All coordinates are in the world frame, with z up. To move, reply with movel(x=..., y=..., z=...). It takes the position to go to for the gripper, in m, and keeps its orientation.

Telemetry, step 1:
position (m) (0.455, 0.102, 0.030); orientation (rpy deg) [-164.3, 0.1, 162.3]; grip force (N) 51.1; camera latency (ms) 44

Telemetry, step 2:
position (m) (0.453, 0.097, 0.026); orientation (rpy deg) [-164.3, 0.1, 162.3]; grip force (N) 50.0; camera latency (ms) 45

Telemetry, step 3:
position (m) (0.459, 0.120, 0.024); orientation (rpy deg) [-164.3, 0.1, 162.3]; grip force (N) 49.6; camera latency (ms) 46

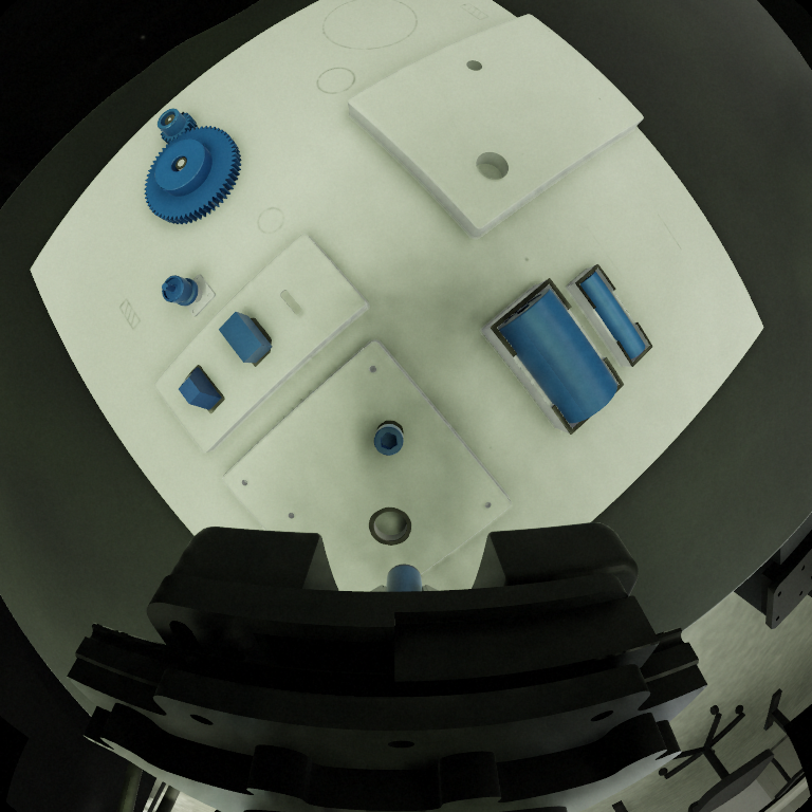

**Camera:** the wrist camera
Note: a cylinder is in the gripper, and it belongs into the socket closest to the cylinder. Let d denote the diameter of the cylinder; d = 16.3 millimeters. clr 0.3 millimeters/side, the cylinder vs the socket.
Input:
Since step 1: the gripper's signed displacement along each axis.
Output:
(0.004, 0.018, -0.006)
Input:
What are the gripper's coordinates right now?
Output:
(0.459, 0.120, 0.024)
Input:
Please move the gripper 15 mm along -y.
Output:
movel(x=0.459, y=0.105, z=0.024)
